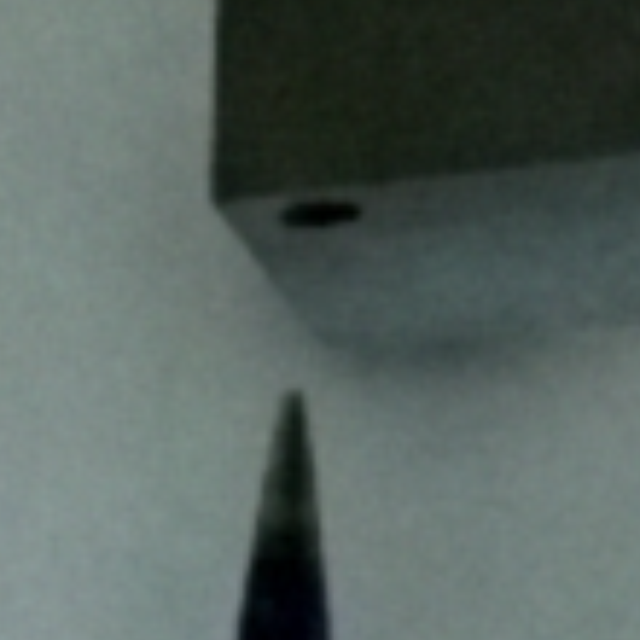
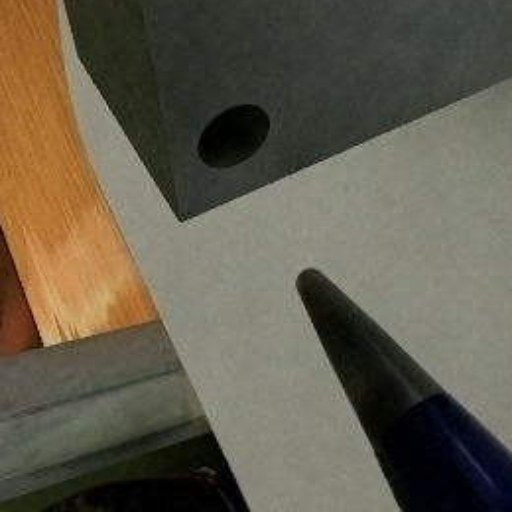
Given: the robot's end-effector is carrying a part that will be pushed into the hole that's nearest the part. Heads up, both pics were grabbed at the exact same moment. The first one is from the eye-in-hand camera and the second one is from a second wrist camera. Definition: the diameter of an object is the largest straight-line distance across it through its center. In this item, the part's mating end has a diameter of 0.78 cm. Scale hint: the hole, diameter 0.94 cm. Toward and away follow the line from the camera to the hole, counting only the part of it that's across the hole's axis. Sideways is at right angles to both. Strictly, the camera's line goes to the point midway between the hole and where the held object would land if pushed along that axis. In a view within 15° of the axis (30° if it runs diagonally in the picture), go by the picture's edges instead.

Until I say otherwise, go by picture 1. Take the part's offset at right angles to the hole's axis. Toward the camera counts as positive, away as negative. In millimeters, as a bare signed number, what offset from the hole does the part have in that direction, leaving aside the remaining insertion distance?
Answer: 2

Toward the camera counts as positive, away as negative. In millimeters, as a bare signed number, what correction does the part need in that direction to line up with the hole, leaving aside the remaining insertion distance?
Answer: -2

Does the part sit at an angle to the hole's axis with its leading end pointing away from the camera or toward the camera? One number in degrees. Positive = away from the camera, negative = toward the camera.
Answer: -0.7

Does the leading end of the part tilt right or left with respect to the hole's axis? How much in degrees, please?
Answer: 0.3° right

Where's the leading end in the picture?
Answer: (292,392)

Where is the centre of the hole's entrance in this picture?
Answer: (319,214)

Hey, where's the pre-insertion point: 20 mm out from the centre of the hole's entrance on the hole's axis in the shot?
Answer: (312,394)

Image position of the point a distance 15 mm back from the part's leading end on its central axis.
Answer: (287,524)

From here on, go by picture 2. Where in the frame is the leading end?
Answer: (305,275)

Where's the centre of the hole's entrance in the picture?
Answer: (234,137)

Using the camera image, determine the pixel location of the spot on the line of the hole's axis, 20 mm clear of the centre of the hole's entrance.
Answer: (322,255)

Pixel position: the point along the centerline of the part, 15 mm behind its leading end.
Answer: (389,391)

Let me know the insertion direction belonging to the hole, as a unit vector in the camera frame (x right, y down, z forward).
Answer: [-0.51, -0.59, 0.62]

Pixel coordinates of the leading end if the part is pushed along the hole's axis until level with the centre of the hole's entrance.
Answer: (219,155)

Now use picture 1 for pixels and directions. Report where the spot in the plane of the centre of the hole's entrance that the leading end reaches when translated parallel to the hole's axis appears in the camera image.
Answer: (299,210)
